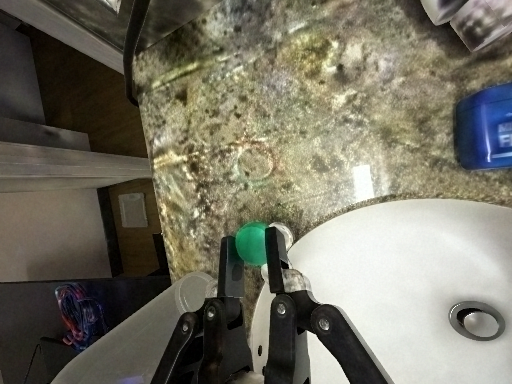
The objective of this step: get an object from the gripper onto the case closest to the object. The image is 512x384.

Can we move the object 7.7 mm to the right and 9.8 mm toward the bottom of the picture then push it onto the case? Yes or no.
Yes. It's already straight, so go ahead.

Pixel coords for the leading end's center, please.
[257, 241]

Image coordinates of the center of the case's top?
[277, 239]

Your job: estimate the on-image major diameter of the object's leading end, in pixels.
43

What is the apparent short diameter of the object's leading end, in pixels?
38

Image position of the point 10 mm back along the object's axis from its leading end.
[253, 247]

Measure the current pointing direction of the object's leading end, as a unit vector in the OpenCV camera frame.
[0.31, -0.10, 0.95]

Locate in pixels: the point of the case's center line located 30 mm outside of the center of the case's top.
[268, 253]

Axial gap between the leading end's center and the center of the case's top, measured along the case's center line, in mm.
34.6 mm

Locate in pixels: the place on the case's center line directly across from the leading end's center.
[267, 255]

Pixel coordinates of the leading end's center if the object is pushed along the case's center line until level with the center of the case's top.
[269, 228]

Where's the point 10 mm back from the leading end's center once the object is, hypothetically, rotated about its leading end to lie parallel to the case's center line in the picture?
[252, 246]
